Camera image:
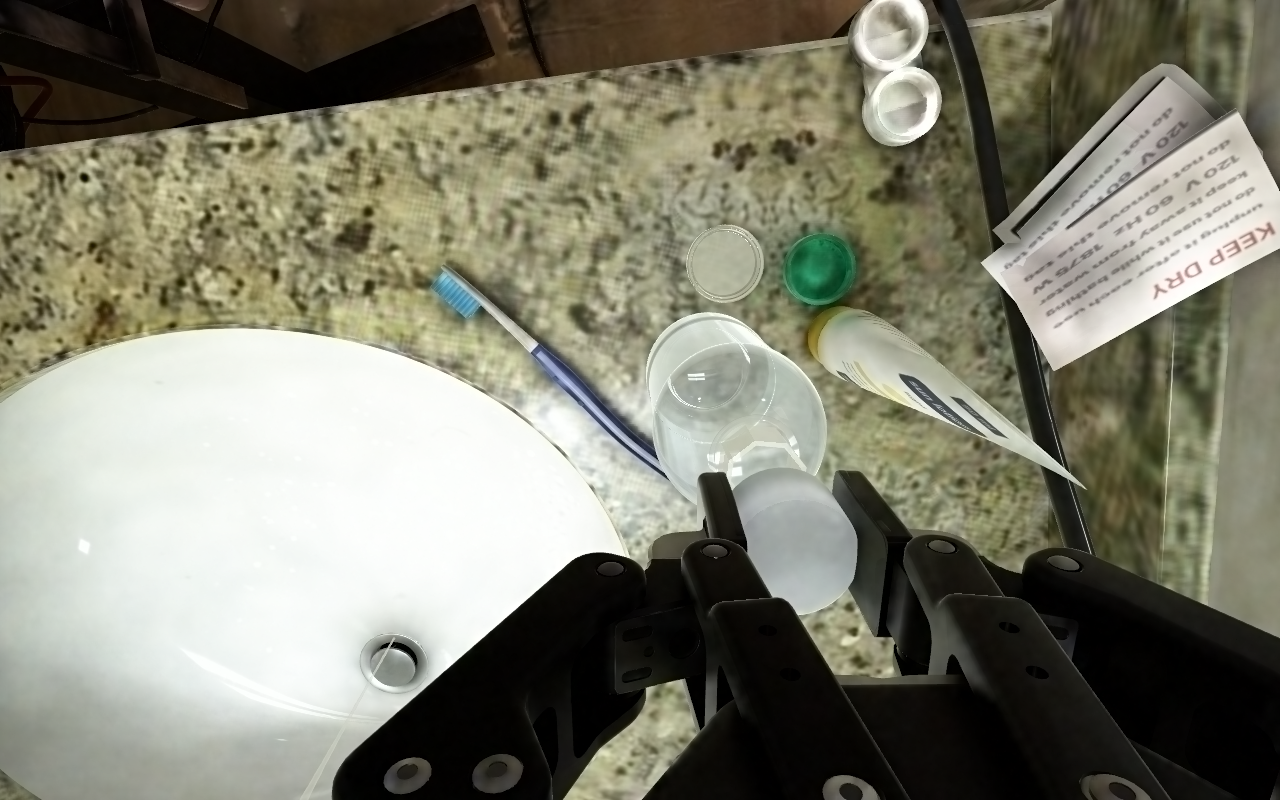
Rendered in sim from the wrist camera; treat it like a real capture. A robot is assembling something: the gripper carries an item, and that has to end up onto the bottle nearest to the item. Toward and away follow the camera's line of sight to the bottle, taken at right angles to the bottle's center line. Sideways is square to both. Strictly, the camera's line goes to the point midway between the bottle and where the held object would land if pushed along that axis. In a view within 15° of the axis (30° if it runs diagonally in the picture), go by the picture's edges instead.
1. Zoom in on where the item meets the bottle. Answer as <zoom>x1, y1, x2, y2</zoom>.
<zoom>670, 420, 870, 620</zoom>
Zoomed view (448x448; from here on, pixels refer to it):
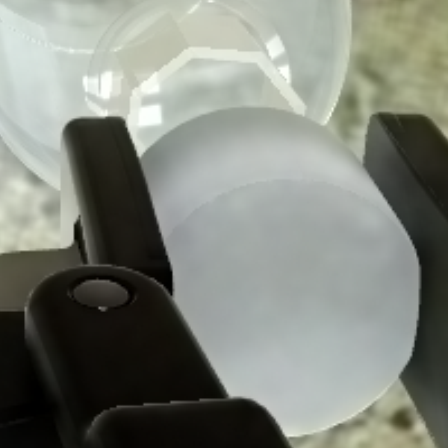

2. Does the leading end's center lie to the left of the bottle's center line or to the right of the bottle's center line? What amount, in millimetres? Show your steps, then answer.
Leading end at [243, 231], bottle at [214, 133]
Gap along the axis ≈ 28.1 mm
Pushed straight on, it lands at [198, 139]
Its miss has a component of 16.5 px to the left
Scale that way ≈ 8.01 px/mm
Offset = 16.5 / 8.01 = 2.1 mm
Answer: left, 2.1 mm
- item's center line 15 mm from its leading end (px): [274, 296]
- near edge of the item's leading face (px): [186, 119]
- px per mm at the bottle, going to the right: 8.0
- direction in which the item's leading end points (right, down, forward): [-0.01, -0.26, 0.97]
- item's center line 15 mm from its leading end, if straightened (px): [274, 294]
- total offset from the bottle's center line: 2.1 mm
